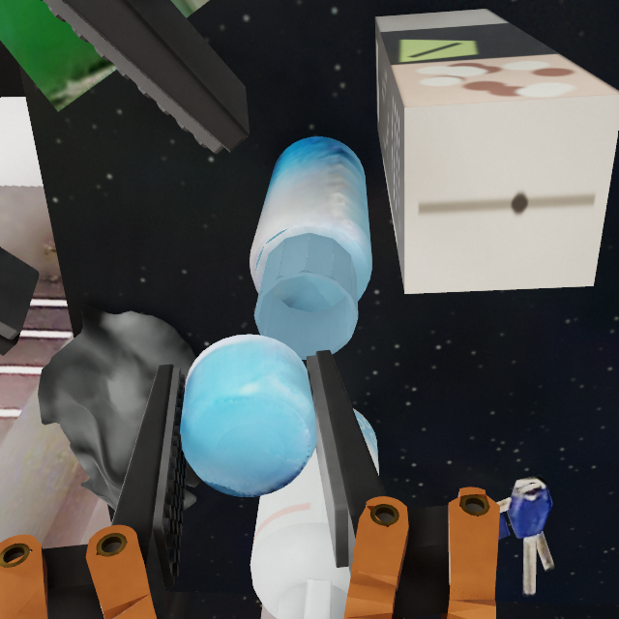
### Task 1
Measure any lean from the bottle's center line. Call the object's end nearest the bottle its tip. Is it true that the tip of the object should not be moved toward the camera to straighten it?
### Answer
No

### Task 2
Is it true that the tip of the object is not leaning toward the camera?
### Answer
Yes

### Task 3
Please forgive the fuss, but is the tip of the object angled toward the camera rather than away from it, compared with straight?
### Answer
No

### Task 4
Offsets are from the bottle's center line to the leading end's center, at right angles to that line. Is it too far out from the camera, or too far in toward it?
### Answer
Too far out from the camera, 19.7 mm.

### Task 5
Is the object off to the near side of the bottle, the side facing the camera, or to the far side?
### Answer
far

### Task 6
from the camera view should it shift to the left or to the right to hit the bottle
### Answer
to the right

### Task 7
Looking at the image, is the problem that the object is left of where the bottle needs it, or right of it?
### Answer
It's left of it.

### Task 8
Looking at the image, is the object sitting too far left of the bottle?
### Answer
Yes

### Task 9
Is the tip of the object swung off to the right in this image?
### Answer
No.

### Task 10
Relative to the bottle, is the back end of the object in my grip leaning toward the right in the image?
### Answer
Yes

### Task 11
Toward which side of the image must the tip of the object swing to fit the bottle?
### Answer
Right
